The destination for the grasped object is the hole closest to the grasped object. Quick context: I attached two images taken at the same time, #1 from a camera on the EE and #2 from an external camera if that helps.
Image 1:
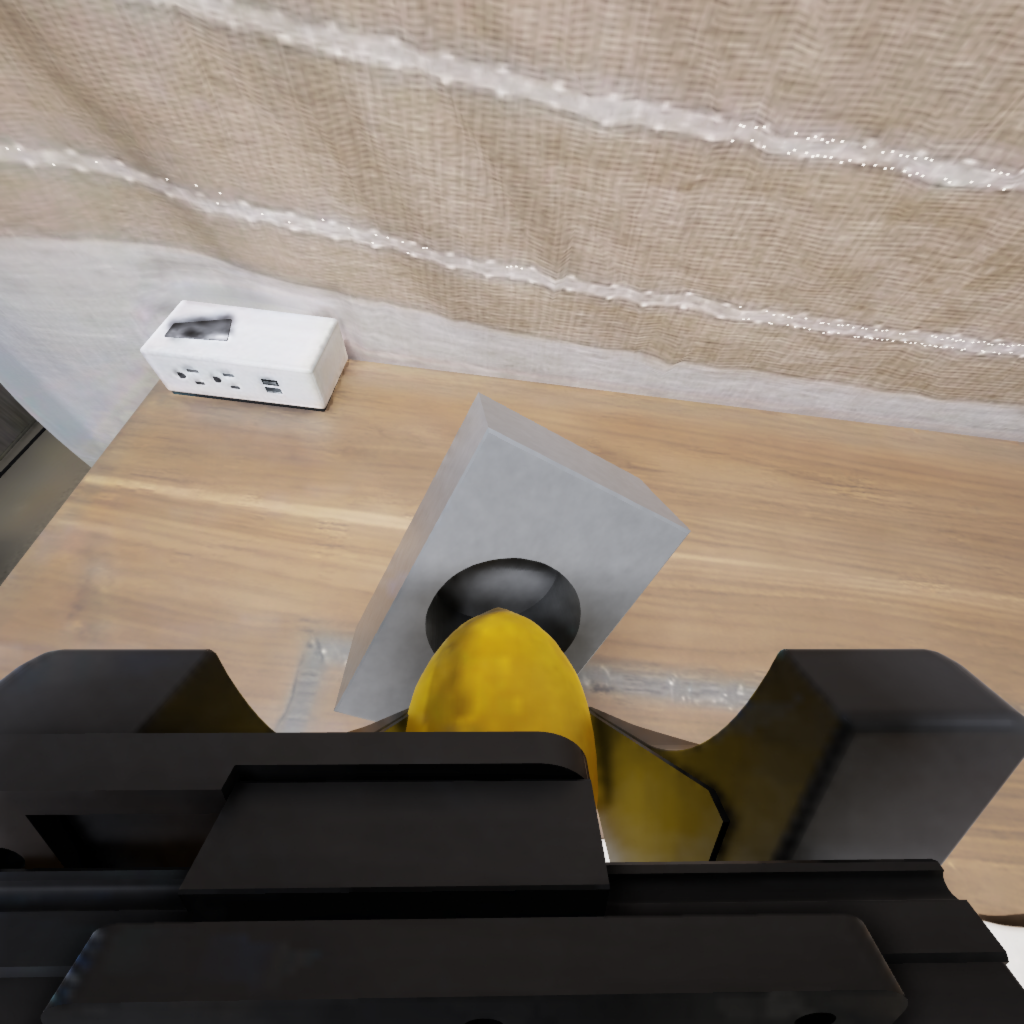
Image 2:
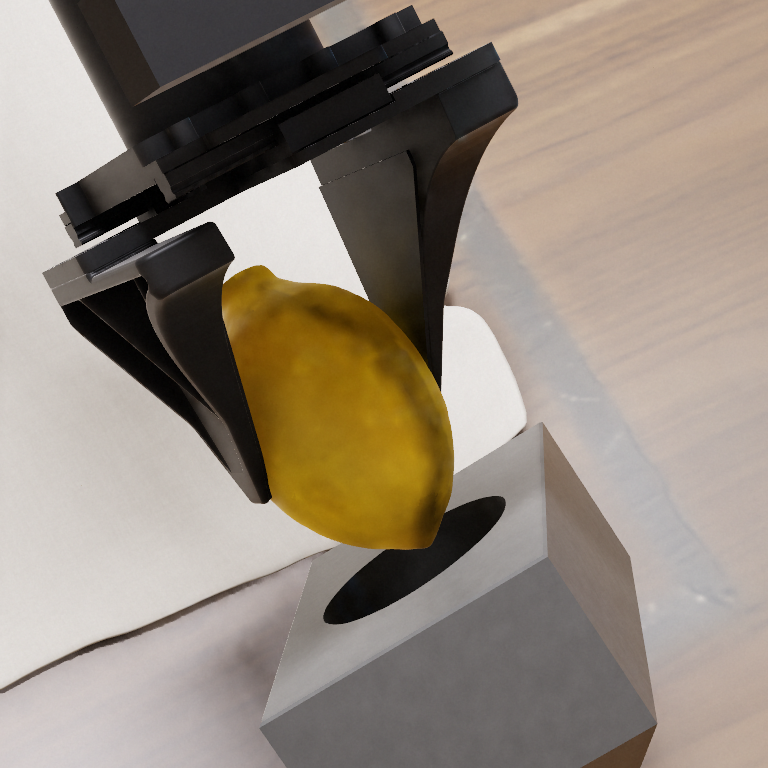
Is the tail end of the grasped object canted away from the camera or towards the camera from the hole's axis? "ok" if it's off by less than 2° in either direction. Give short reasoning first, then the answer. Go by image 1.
If it were straight, the grasped object would be seen about 39° from end-on
It's seen about 62° from end-on
Its tail end leans 62 - 39 = 23° away from the camera, so its leading end points towards the camera
Answer: Away
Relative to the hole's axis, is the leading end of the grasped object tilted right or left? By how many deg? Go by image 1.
Right, 8°
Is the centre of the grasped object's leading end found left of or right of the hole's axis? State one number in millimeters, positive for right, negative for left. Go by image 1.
-1.5
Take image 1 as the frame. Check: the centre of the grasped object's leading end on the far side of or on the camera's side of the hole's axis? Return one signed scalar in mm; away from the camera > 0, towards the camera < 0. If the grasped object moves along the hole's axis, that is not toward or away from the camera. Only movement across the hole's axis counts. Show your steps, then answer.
Image 1: leading end at [498, 608], hole at [504, 624]
Image 2: leading end at [429, 546], hole at [413, 559]
Let g be the gap along the axis, d the offset away from image 1's camera, and s the offset to the right in image 1
s ≈ -1.5 mm
In image 1 it looks -6.1 mm out along the axis: 0.66 g + 0.76 d = -6.1
In image 2 it looks 0.5 mm out along the axis: 0.97 g + 0.21 d - 0.09 s = 0.5
Solving: g = 2.6 mm, d = -10.3 mm
Answer: -10.3
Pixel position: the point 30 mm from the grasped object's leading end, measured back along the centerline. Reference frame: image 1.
[498, 689]
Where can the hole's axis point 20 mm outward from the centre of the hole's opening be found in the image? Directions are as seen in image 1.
[511, 661]
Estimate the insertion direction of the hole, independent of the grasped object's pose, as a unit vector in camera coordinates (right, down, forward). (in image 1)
[-0.12, -0.45, 0.89]
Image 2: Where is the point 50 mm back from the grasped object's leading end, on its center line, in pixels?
[328, 403]
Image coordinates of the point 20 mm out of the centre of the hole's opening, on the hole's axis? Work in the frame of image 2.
[374, 501]
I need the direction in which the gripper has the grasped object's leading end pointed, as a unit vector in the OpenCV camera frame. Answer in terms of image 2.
[0.56, 0.79, -0.25]
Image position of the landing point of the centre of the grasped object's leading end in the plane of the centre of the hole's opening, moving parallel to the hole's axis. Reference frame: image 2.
[434, 554]
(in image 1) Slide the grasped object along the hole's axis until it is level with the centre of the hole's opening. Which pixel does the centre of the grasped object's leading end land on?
[497, 603]
